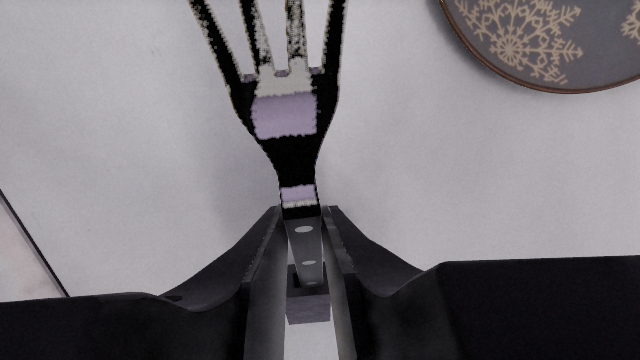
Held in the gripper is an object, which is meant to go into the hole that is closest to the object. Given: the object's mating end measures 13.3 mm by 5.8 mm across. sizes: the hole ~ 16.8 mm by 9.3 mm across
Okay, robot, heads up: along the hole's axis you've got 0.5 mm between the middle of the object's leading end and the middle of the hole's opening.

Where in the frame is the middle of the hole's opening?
(306,279)
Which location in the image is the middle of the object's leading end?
(311,282)
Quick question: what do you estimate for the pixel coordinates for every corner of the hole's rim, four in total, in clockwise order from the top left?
(291,273), (319,270), (321,285), (292,288)
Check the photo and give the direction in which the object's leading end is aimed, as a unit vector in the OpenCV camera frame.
[0.01, 0.43, 0.90]
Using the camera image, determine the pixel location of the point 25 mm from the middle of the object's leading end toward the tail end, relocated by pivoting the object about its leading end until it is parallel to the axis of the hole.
(310,265)
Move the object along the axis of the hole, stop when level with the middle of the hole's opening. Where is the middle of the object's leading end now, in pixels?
(311,282)
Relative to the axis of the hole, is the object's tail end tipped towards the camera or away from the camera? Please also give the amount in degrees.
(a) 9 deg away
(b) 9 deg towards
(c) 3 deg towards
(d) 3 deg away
b
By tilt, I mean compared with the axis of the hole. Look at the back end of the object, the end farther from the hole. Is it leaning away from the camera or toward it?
Toward it
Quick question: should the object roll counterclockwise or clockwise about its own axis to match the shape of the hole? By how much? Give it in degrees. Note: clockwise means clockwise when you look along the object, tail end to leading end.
2 deg clockwise
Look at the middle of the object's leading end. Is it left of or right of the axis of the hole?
right
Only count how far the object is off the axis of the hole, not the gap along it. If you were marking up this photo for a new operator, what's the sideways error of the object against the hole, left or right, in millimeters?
Right, 2.9 mm
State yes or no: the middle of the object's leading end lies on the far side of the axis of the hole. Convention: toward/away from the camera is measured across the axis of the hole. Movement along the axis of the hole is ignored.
no
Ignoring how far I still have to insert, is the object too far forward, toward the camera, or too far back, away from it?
It's too far forward.
